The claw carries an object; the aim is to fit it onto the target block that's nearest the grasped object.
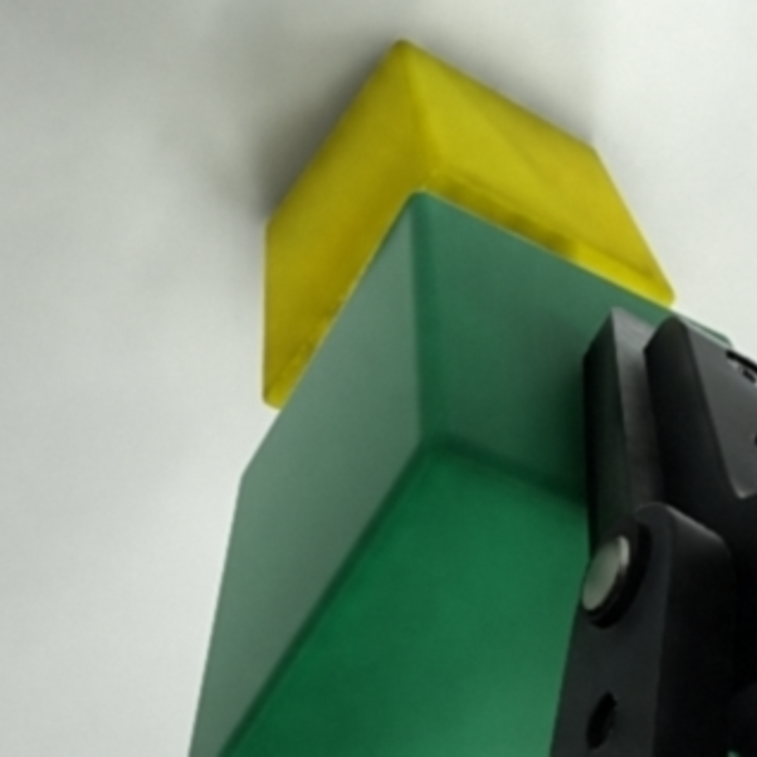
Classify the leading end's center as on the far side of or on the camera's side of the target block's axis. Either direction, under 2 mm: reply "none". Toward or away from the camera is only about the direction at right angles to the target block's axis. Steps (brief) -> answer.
Leading end at x=485, y=405, target block at x=474, y=352
Gap along the axis ≈ 21.3 mm
Pushed straight on, it lands at x=461, y=307
Its miss has a component of 47.3 px towards the camera
Scale that way ≈ 4.98 px/mm
Offset = 47.3 / 4.98 = 9.5 mm
Answer: camera's side
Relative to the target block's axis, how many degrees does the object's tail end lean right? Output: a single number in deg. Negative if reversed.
-4
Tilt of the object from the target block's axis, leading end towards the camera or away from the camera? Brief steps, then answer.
If it were straight, the object would be seen about 45° from end-on
It's seen about 37° from end-on
Its tail end leans 45 - 37 = 8° towards the camera, so its leading end points away from the camera
Answer: away
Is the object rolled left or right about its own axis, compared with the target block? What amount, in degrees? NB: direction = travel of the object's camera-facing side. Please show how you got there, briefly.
Across its leading end, its midline runs from x=322, y=334 to x=635, y=470
Matched to the target block, that would run from x=329, y=323 to x=627, y=480
So it's rolled about 5° left
Answer: 5 degrees left
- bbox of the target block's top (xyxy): [257, 170, 683, 503]
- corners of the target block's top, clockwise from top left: x=434, y=170, x=683, y=300, x=507, y=503, x=257, y=407
